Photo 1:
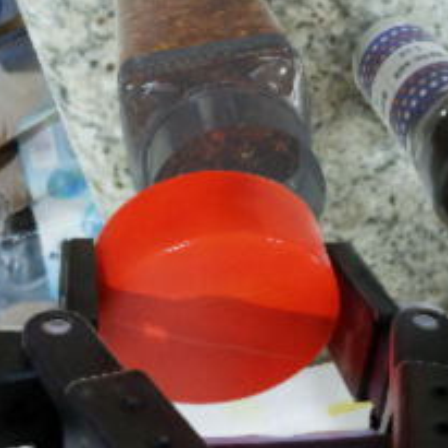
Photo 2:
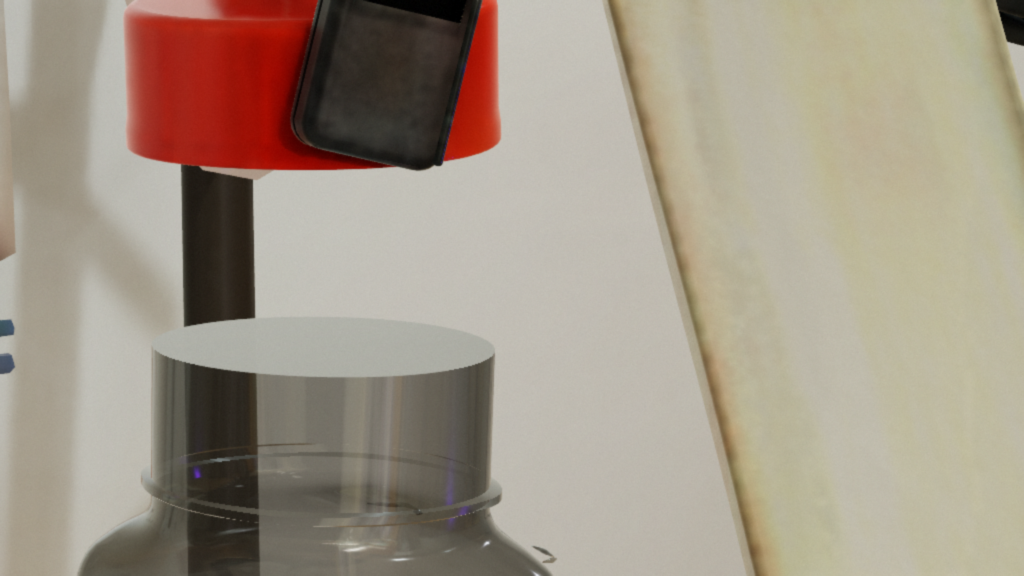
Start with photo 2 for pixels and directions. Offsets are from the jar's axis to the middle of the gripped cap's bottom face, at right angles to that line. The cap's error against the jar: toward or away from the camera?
Away
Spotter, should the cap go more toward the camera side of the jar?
Yes
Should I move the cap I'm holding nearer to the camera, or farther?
I should move it nearer.
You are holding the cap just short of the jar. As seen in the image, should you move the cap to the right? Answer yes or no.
Yes
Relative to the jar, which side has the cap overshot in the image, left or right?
Left
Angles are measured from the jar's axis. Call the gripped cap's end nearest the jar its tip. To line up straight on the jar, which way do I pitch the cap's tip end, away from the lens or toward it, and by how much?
Toward the lens, 2°
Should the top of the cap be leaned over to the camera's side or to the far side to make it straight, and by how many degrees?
To the far side, 2 degrees.
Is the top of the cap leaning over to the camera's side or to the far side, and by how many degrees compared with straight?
To the camera's side, 2 degrees.
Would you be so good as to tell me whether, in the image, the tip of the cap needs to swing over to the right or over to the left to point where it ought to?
It needs to swing 3° over to the left.
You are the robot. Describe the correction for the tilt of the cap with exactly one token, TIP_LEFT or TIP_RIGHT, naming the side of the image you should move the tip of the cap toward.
TIP_LEFT
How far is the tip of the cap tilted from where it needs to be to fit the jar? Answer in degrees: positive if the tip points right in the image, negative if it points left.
+3°
